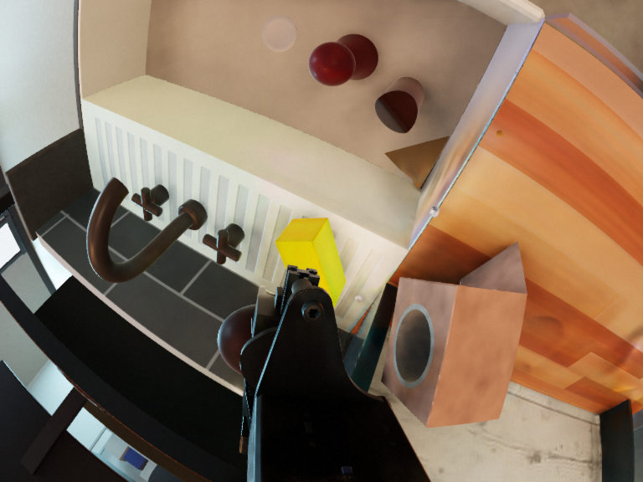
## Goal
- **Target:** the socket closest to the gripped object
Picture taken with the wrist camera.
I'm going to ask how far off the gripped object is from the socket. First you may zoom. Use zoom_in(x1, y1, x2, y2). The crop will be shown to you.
zoom_in(130, 112, 500, 482)
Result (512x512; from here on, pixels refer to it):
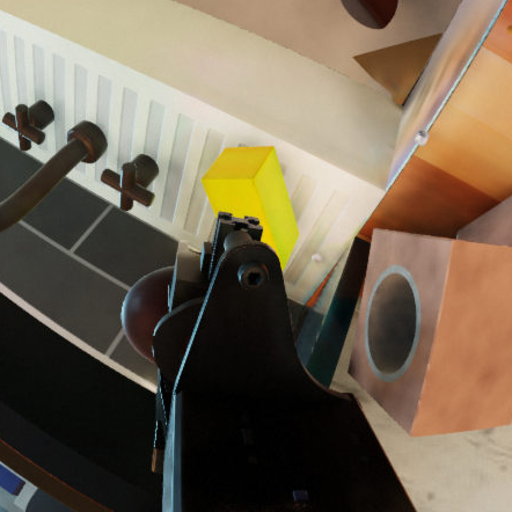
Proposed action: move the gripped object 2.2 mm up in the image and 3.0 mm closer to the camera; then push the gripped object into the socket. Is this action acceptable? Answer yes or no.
No. Tilt the gripped object's rear end 4 deg up in the image, pivoting on its leading end. Then make that move, and push it straight in.
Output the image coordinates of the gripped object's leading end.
[291, 322]
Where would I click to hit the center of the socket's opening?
[389, 323]
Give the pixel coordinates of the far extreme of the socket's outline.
[368, 322]
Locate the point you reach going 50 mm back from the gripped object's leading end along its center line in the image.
[154, 316]
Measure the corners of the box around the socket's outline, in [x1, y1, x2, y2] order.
[367, 273, 416, 374]
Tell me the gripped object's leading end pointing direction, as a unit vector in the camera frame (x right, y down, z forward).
[0.98, 0.09, 0.18]
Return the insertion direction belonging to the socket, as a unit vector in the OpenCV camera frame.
[0.97, 0.16, 0.17]
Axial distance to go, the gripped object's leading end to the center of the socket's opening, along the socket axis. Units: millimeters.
39.4 mm
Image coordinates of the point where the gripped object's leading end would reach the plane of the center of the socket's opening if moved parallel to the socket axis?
[385, 328]
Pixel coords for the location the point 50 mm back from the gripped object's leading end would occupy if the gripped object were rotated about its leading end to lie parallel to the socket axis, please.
[155, 305]
